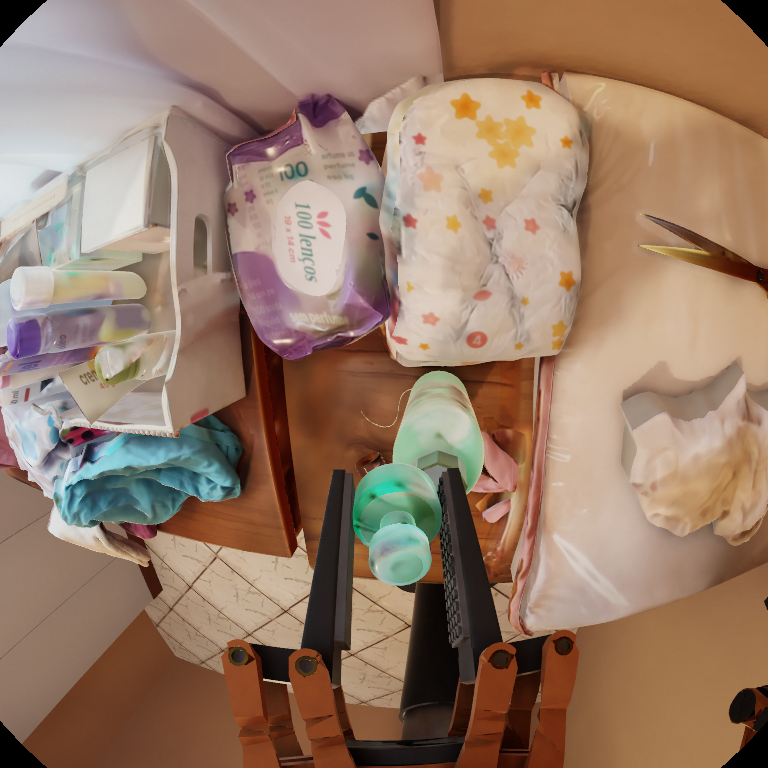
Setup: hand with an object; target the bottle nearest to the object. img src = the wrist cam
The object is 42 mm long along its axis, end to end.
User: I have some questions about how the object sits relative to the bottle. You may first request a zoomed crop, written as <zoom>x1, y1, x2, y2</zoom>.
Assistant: <zoom>290, 390, 510, 610</zoom>
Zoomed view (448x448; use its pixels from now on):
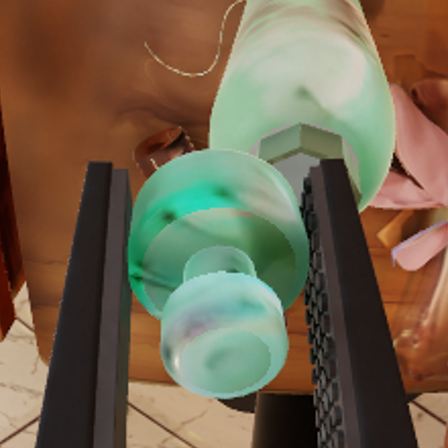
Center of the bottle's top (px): [301, 200]
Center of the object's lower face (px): [215, 222]
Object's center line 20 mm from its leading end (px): [219, 279]
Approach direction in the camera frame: [0.15, -0.21, 0.97]
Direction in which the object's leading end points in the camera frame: [-0.01, -0.21, 0.98]
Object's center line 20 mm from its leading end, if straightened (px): [201, 279]
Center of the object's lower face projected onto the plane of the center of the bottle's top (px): [228, 164]
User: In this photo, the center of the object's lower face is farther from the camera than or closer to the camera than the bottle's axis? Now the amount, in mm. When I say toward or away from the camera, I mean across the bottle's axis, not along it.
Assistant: 7.3 mm closer
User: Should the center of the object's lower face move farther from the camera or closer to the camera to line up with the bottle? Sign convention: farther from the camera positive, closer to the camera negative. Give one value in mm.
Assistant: 7.3
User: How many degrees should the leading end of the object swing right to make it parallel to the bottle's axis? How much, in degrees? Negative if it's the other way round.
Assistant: 9
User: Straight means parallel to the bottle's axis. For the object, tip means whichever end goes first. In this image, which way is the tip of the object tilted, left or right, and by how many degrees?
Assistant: Left, 9 degrees
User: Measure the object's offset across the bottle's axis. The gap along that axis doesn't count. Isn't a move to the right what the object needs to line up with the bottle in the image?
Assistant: Yes
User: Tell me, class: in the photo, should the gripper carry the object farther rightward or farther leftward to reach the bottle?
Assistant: It should carry it farther rightward.
